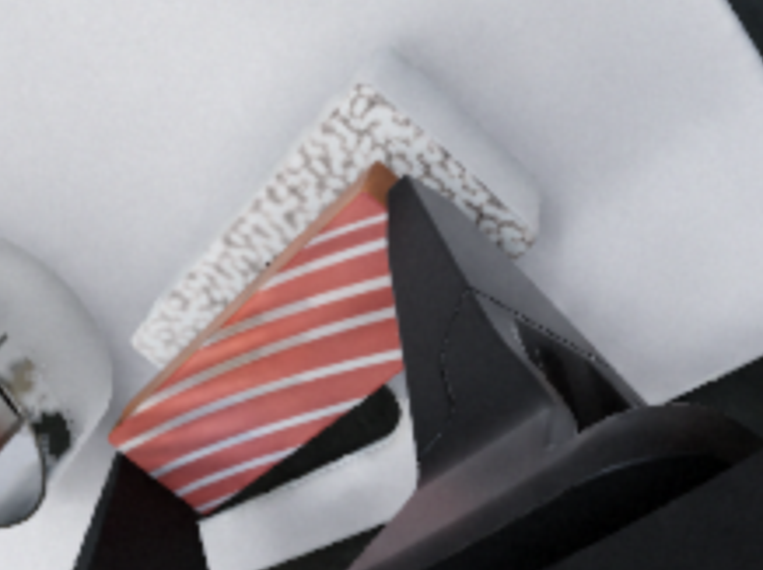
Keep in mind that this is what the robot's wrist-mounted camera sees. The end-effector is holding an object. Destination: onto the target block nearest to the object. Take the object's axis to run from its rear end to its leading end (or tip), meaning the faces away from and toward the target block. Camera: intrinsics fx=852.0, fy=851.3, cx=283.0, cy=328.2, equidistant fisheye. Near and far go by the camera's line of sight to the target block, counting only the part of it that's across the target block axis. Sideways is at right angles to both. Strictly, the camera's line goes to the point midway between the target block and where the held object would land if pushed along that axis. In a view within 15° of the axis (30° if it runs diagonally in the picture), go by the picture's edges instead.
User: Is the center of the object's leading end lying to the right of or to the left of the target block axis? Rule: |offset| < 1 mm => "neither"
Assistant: neither
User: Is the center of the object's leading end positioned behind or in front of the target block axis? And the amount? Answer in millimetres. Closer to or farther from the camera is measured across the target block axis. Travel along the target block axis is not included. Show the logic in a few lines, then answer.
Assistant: Leading end at [287, 343], target block at [311, 297]
Gap along the axis ≈ 2.5 mm
Pushed straight on, it lands at [291, 335]
Its miss has a component of 42.8 px away from the viewer
Scale that way ≈ 4.7 px/mm
Offset = 42.8 / 4.7 = 9.1 mm
So: 9.1 mm behind
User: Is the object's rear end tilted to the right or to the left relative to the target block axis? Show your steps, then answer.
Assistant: Leading end at [287, 343]
10 mm back along its center line: [271, 378]
If it were straight, that would be at [270, 377]
The difference has a component of 2.0 px to the right
At about 6.15 px/mm, that's 2.0 / 6.15 = 0.3 mm
Its rear end leans asin(0.3 / 10) = 2° that way, so its leading end points to the left
So: Right
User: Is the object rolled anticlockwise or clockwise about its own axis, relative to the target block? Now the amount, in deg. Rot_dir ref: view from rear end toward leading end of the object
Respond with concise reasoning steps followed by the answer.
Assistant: Across its leading end, its midline runs from [232, 297] to [341, 386]
Matched to the target block, that would run from [231, 298] to [342, 385]
So it's rolled about 2° clockwise
So: 2 deg clockwise
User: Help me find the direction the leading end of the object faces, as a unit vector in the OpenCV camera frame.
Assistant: [0.26, -0.57, 0.78]
